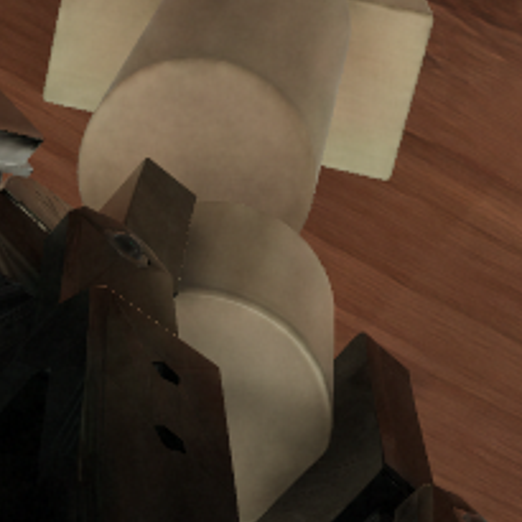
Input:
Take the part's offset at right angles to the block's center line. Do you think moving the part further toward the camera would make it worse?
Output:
No
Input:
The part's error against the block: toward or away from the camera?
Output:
Away
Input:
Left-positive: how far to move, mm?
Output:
6.6 mm
